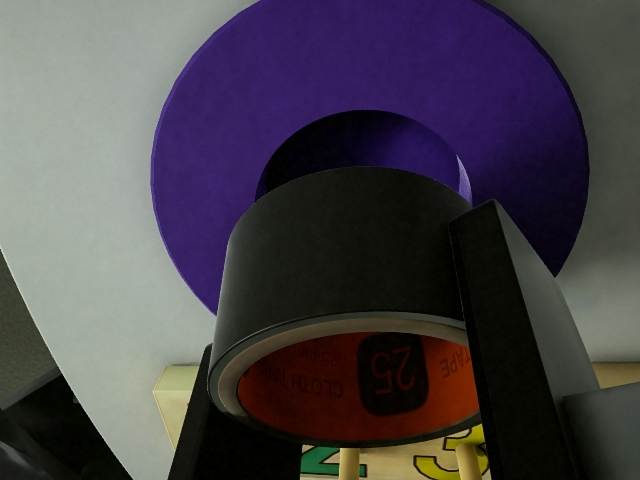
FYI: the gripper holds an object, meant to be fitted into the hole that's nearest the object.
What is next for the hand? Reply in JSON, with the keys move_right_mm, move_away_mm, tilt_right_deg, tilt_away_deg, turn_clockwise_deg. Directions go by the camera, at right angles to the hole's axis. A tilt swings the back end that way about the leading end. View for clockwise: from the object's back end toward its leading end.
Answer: {"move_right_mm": 1.1, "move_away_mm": 0.7, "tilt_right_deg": -4, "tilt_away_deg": -19, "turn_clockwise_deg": 0}
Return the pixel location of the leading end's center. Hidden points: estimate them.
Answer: [353, 263]
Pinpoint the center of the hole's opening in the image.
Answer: [360, 218]
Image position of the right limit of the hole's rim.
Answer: [472, 220]
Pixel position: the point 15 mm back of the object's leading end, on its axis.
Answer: [358, 335]
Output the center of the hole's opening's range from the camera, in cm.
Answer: 10.4 cm
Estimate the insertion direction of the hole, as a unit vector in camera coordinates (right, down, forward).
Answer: [0.08, -0.50, 0.86]
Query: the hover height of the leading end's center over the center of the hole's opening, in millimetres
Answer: 19.6
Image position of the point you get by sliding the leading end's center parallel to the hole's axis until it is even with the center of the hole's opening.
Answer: [355, 214]
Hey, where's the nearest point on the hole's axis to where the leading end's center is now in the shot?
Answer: [359, 266]
